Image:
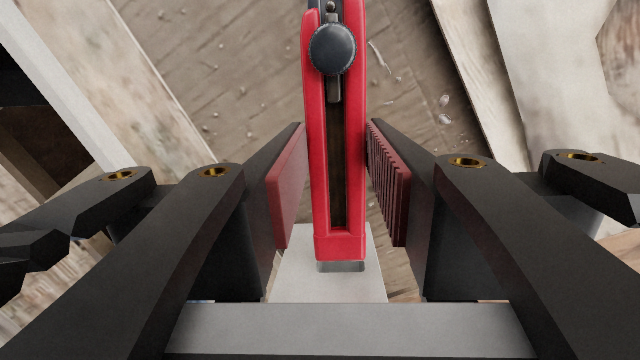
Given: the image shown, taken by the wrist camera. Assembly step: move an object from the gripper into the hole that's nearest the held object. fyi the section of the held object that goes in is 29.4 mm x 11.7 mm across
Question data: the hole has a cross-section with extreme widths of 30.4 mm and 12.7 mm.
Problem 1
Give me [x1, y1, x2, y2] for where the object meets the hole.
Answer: [220, 90, 470, 340]
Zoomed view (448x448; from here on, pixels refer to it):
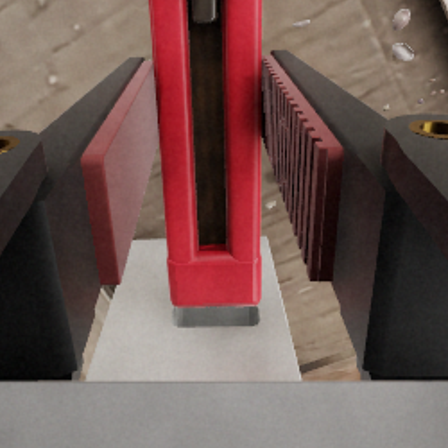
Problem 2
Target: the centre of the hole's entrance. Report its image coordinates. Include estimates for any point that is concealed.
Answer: [215, 314]
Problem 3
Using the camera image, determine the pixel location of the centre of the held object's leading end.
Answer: [215, 299]
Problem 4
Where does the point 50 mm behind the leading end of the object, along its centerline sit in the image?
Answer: [209, 155]
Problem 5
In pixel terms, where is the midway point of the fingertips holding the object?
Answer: [208, 97]
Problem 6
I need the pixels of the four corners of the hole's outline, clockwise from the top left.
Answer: [173, 304], [257, 302], [261, 326], [170, 327]
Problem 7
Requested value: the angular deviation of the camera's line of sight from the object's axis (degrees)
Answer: 52.8 degrees
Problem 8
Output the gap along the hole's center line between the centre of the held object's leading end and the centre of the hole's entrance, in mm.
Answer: 11 mm
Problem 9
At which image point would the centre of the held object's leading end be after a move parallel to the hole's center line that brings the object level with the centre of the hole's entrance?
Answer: [216, 326]
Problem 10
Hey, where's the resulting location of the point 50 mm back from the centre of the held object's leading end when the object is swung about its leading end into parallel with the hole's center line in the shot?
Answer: [207, 154]
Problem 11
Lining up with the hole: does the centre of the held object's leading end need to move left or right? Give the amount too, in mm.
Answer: 0 mm
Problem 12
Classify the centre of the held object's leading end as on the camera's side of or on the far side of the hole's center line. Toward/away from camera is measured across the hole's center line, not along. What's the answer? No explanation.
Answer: camera's side
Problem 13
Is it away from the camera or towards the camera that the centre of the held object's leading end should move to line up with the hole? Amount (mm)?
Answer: away, 6 mm
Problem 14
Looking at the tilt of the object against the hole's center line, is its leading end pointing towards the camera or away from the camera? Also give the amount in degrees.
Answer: away, 0.9 degrees
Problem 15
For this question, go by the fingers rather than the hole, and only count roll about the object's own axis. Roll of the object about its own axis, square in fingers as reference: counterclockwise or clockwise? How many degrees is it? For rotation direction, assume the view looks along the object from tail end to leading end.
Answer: counterclockwise, 0.5 degrees
